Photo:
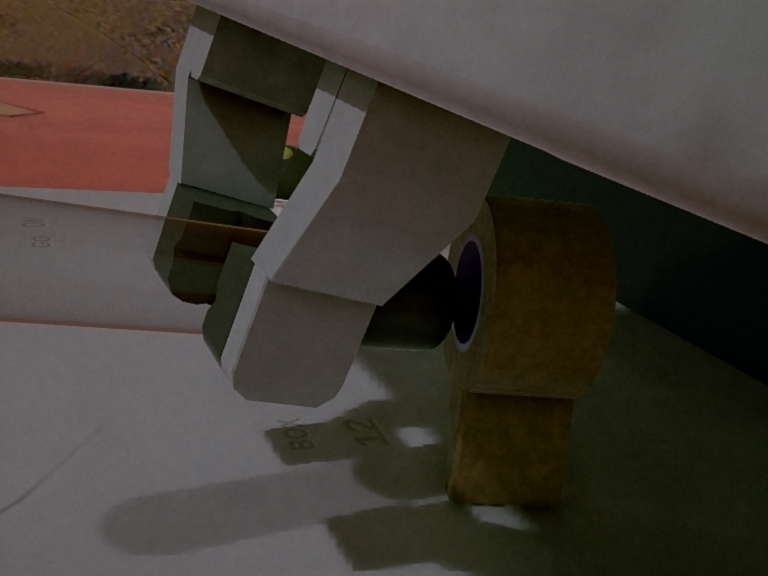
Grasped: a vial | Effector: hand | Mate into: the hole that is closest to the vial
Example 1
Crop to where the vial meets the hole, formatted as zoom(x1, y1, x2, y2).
zoom(90, 40, 550, 500)
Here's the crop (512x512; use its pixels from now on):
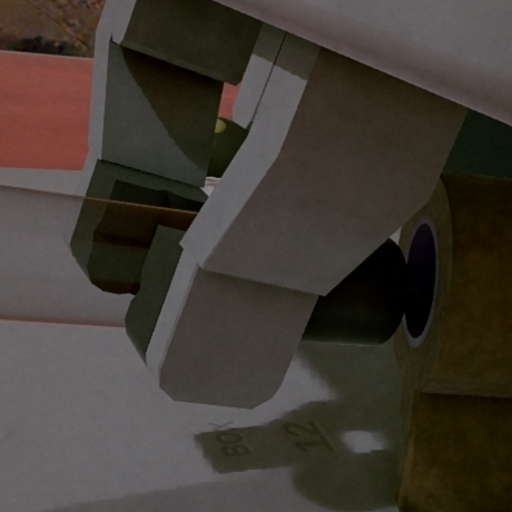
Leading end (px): [374, 290]
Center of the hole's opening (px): [419, 280]
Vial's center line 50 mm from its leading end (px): [79, 260]
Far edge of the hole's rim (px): [404, 280]
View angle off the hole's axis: 74.9°
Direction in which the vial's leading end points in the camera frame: [0.84, 0.09, 0.54]
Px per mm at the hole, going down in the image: 5.9
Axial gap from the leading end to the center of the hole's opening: 7.6 mm
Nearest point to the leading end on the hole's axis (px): [375, 277]
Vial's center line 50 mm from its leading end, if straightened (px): [65, 264]
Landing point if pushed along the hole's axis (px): [418, 294]
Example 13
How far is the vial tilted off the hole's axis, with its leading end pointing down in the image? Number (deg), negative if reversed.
1.0
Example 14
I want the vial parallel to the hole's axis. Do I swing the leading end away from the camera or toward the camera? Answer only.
Toward
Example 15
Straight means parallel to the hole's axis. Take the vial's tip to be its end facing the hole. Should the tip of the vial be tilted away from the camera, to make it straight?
No
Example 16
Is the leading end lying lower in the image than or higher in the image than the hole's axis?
Lower
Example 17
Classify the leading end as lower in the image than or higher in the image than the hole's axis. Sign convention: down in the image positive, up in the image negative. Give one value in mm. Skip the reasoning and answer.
2.2
